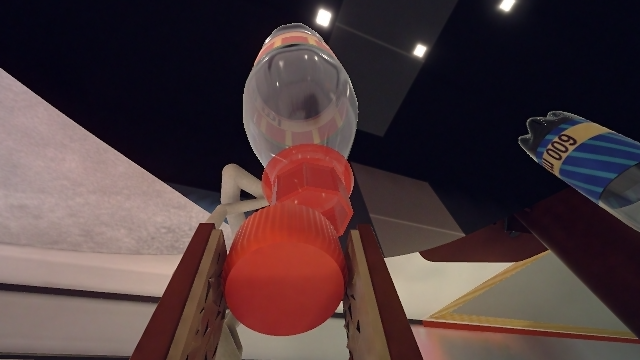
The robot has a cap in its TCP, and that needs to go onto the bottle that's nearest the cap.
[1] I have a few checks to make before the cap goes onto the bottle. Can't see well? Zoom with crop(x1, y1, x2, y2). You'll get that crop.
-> crop(100, 100, 360, 360)
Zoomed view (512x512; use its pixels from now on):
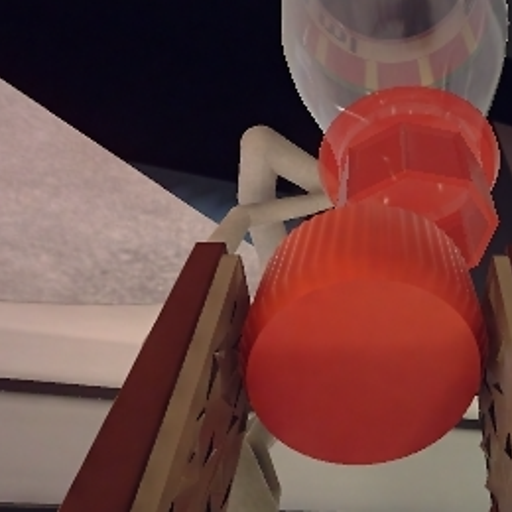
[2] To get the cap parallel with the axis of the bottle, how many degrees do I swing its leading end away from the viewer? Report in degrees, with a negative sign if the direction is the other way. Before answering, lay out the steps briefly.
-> Leading end at [367, 297]
10 mm back along its center line: [367, 344]
If it were straight, that would be at [367, 360]
The difference has a component of 13.0 px toward the viewer
At about 4.49 px/mm, that's 13.0 / 4.49 = 2.9 mm
Its tail end leans asin(2.9 / 10) = 17° that way, so its leading end points away from the viewer
Final answer: -17
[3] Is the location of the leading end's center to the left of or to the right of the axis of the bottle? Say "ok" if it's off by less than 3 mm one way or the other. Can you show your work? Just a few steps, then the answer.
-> Leading end at [367, 297], bottle at [417, 234]
Gap along the axis ≈ 6.6 mm
Pushed straight on, it lands at [368, 263]
Its miss has a component of 50.2 px to the left
Scale that way ≈ 6.53 px/mm
Offset = 50.2 / 6.53 = 7.7 mm
Final answer: left
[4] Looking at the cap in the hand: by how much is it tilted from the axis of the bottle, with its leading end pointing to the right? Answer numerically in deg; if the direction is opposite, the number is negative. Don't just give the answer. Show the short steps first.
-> Leading end at [367, 297]
10 mm back along its center line: [367, 344]
If it were straight, that would be at [367, 360]
The difference has a component of 0.9 px to the right
At about 7.83 px/mm, that's 0.9 / 7.83 = 0.1 mm
Its tail end leans asin(0.1 / 10) = 1° that way, so its leading end points to the left
Final answer: -1
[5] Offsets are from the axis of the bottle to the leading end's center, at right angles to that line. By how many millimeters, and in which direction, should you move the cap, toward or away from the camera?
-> 5.7 mm toward the camera
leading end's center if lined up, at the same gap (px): [420, 267]
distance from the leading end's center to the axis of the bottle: 9.6 mm
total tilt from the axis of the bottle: 17°
